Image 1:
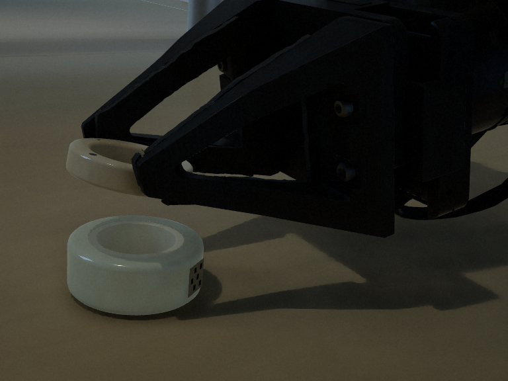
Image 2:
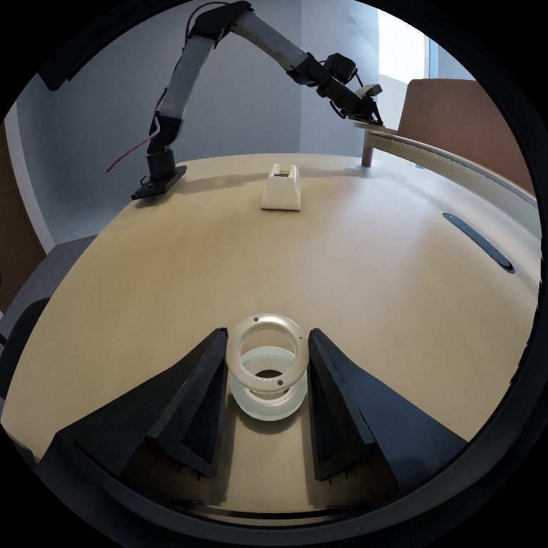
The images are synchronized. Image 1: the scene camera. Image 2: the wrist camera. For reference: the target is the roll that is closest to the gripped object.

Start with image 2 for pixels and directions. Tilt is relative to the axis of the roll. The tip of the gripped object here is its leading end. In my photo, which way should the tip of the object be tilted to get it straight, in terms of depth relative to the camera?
Toward the camera

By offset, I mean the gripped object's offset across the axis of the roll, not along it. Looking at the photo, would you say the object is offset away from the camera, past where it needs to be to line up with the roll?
Yes

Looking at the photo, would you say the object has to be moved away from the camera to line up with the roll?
No
